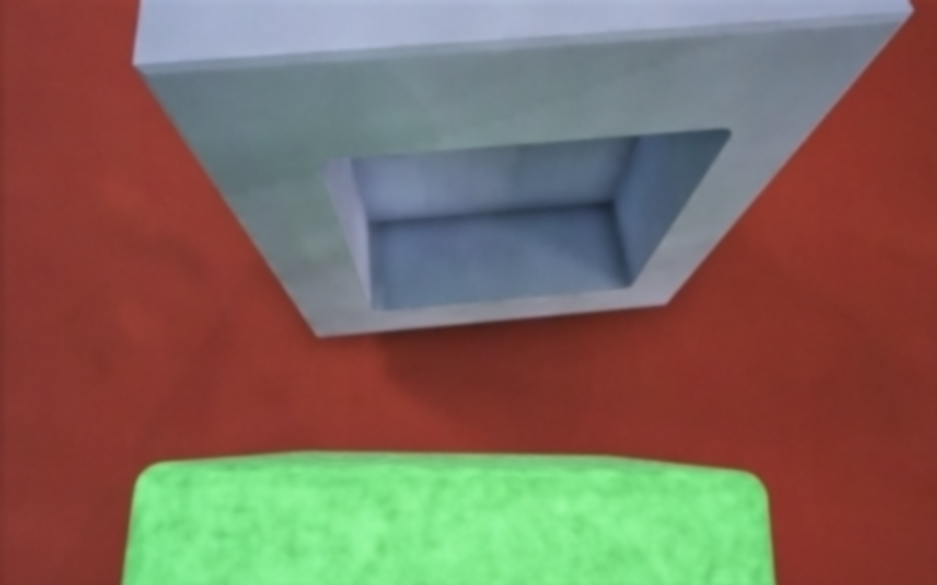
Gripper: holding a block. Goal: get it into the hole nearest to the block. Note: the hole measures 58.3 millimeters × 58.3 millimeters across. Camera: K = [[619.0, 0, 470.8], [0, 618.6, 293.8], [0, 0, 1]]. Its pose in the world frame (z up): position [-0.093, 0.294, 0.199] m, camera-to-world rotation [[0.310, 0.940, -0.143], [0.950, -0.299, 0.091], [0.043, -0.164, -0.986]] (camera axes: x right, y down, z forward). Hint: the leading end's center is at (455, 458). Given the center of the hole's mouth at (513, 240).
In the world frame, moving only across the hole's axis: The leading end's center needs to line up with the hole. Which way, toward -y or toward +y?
+y
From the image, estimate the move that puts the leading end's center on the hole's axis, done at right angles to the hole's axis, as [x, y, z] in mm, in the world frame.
[6.3, 13.2, -14.8]
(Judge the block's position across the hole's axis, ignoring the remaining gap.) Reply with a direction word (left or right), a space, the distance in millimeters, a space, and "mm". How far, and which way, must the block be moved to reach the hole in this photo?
right 13 mm
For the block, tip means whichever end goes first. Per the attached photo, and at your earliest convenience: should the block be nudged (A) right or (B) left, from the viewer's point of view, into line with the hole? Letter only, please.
A
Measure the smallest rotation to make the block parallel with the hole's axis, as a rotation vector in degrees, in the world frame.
[-3, -8, 7]
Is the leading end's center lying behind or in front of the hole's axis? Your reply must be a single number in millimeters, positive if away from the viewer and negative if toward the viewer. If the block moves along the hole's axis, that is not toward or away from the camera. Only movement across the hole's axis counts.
-16
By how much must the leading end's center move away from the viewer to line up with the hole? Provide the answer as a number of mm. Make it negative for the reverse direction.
16
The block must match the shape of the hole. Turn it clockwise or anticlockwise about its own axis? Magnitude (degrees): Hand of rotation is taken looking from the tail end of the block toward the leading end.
0 degrees
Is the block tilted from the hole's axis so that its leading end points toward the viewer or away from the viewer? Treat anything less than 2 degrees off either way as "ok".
toward
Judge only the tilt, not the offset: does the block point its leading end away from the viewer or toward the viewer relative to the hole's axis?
toward
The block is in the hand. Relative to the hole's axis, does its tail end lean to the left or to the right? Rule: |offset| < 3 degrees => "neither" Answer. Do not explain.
left
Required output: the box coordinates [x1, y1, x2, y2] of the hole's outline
[316, 127, 737, 312]
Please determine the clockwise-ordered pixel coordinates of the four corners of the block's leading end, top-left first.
(131, 463), (296, 451), (615, 456), (771, 472)
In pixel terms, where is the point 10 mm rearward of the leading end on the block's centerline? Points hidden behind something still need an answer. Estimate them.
(454, 538)
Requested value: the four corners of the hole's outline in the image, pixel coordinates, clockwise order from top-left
(316, 159), (737, 127), (630, 288), (372, 312)
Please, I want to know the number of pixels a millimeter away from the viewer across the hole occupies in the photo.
2.5
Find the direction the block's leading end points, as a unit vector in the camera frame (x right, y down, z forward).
[0.01, -0.97, 0.23]
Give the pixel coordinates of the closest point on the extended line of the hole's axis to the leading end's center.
(546, 461)
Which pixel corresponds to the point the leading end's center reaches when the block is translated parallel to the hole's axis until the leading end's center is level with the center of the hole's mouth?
(431, 204)
